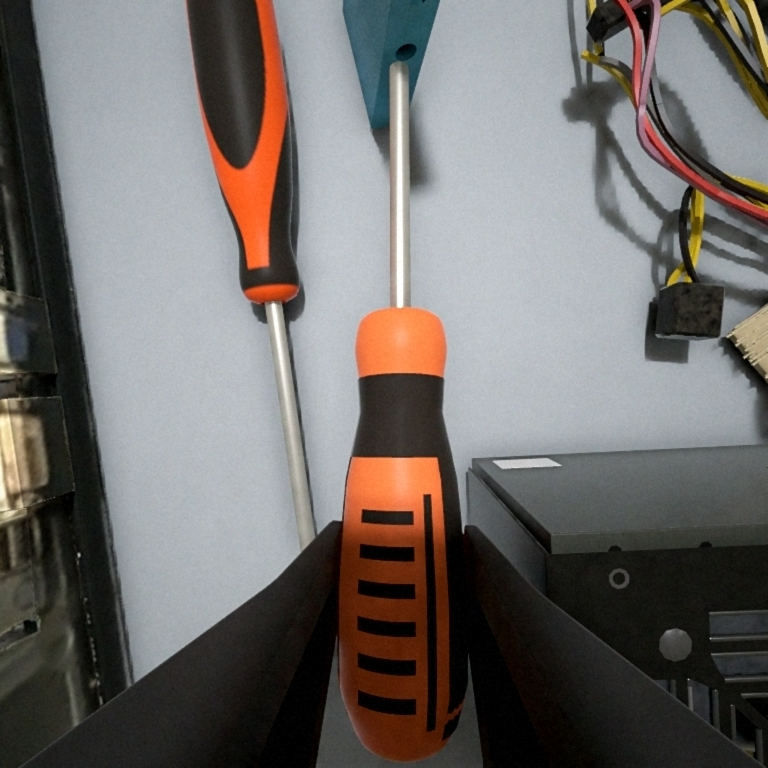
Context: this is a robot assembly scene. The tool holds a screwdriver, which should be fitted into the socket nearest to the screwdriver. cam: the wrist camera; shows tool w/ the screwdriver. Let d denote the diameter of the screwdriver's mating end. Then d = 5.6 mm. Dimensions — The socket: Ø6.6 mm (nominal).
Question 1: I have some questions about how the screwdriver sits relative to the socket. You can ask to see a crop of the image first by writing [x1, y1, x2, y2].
[320, 0, 470, 150]
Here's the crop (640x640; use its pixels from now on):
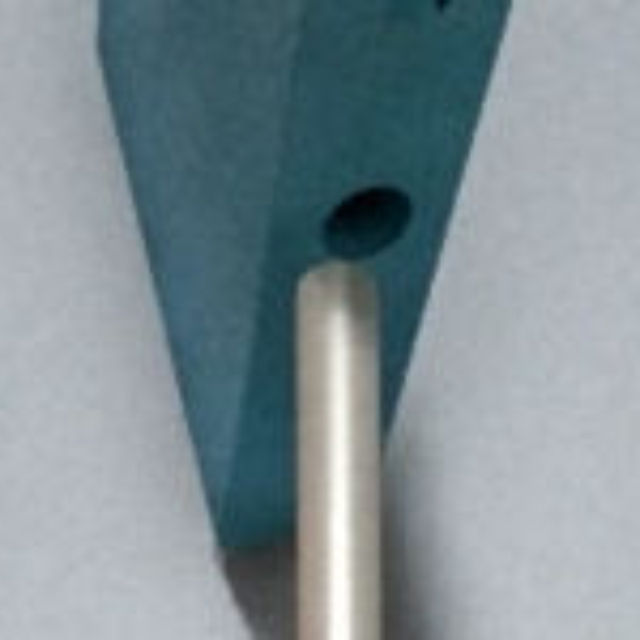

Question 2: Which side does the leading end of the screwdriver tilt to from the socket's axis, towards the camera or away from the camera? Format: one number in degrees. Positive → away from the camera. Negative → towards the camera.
11

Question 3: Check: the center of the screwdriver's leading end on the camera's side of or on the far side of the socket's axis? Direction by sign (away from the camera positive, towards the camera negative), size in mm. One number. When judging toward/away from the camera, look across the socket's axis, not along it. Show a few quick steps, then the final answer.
Leading end at (337, 293), socket at (366, 224)
Gap along the axis ≈ 5.3 mm
Pushed straight in, it lands at (319, 218)
Its miss has a component of 23.0 px towards the camera
Scale that way ≈ 10.15 px/mm
Offset = 23.0 / 10.15 = 2.3 mm
=> -2.3

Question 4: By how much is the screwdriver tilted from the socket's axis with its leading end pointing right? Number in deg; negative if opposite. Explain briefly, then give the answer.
Leading end at (337, 293)
20 mm back along its center line: (339, 554)
If it were straight, that would be at (405, 574)
The difference has a component of 58.7 px left
At about 14.96 px/mm, that's 58.7 / 14.96 = 3.9 mm
Its back end leans asin(3.9 / 20) = 11° that way, so its leading end points right
=> 11

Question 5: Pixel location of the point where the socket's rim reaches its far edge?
(373, 255)

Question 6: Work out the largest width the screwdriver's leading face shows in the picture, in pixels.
81 px

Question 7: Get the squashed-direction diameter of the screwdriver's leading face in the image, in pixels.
69 px

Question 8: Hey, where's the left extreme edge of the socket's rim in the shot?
(321, 242)

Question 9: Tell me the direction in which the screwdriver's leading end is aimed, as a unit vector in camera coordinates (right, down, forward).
[0.00, -0.99, 0.15]

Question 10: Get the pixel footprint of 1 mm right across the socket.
14.8

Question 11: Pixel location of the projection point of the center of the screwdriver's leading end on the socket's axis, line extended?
(384, 297)

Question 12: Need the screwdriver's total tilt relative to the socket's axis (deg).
16°
